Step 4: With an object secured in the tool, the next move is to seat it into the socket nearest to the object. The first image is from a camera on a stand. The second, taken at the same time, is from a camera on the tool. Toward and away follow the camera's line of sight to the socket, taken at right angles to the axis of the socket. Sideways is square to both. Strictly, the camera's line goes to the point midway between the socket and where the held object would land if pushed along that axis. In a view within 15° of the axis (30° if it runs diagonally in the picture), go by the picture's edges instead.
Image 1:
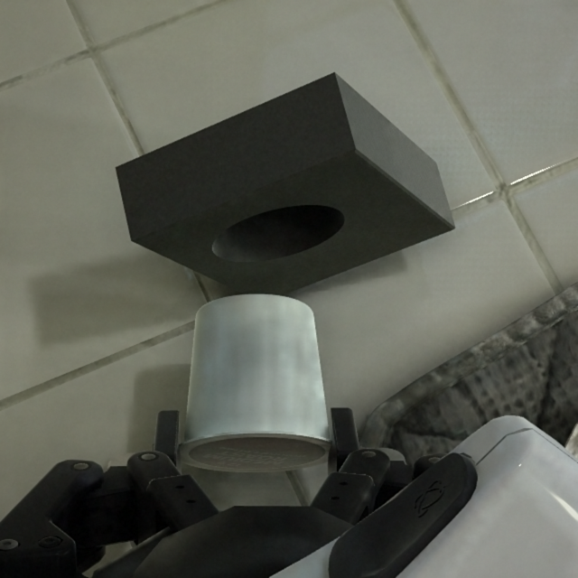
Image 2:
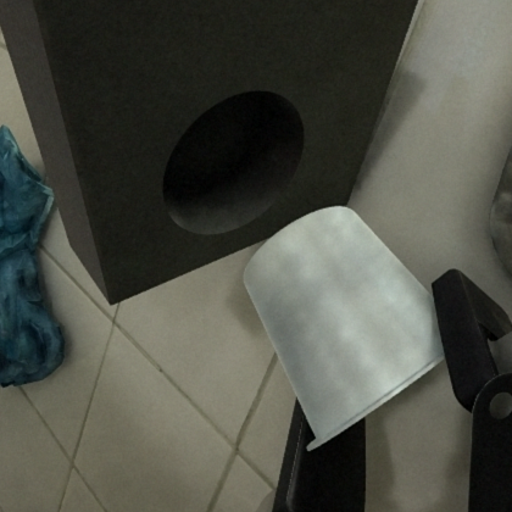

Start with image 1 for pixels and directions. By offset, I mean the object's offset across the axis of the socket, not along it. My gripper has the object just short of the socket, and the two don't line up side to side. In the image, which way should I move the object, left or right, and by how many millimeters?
Right, 13 mm
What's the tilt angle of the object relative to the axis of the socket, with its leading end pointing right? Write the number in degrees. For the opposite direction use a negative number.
+12
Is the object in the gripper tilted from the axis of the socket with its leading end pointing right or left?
Right
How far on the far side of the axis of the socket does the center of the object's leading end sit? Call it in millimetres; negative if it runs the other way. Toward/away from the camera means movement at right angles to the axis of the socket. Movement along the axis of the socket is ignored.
+15
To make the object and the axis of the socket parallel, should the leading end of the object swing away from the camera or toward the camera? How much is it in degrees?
Toward, 1°
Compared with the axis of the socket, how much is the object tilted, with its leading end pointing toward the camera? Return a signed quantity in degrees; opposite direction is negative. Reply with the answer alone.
-1
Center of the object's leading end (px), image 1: (254, 312)
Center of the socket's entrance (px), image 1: (278, 234)
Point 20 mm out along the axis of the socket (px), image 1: (293, 295)
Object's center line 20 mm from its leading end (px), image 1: (255, 374)
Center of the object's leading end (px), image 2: (299, 247)
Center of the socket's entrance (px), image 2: (241, 169)
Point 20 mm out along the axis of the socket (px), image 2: (291, 217)
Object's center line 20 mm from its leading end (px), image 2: (339, 305)
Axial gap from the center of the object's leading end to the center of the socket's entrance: 17 mm
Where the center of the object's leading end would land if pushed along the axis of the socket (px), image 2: (262, 210)
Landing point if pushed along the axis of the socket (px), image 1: (242, 260)
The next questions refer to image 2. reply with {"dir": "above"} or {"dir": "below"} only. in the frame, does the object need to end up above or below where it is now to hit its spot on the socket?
{"dir": "above"}
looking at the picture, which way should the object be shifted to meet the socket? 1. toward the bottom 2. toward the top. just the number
2
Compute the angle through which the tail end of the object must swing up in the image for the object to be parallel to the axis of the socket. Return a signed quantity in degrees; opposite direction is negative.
+11
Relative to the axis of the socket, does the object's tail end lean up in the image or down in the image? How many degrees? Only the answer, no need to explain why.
Down, 11°
